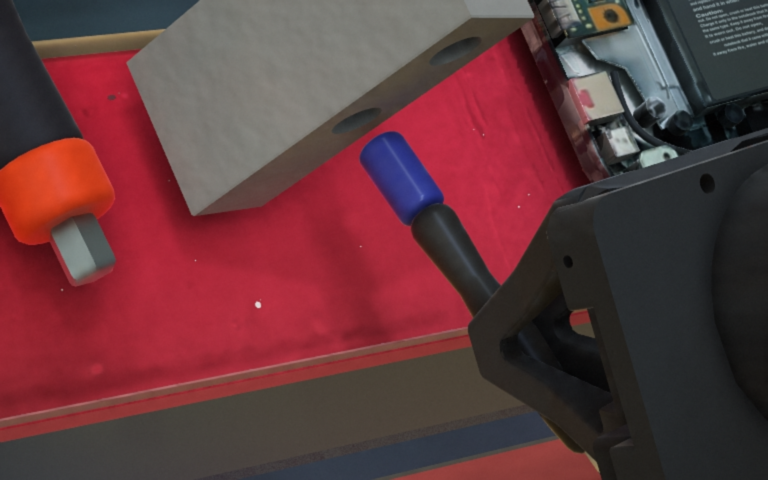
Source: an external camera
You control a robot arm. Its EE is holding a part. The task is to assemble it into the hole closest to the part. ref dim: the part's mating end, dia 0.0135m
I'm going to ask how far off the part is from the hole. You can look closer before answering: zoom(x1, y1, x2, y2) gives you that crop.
zoom(280, 10, 530, 260)
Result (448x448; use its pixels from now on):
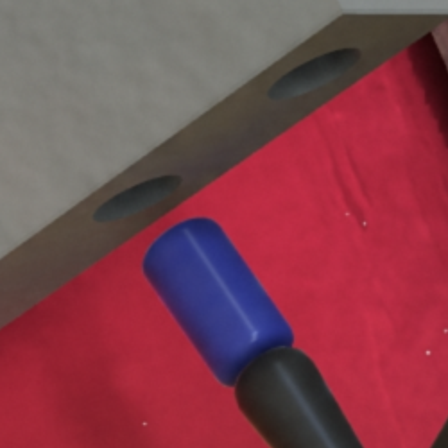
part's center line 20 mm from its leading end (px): [248, 344]
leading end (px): [175, 242]
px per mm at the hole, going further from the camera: 1.8
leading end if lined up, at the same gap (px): [157, 243]
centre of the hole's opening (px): [137, 198]
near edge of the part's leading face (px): [166, 225]
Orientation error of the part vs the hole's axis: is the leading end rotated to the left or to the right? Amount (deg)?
10° left
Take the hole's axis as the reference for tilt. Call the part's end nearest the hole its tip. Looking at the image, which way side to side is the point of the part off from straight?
Left
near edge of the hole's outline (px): [131, 186]
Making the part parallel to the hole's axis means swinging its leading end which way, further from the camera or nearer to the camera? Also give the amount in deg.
12° nearer
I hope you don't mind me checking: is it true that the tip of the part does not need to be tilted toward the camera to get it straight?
No
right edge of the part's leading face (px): [213, 217]
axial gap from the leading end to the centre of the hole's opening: 7.4 mm
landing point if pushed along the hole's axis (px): [155, 198]
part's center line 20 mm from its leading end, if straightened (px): [231, 363]
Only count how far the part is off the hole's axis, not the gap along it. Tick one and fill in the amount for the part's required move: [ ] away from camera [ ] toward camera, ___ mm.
Toward camera, 4.0 mm
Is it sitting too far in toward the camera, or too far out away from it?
Too far out away from it
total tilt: 15°
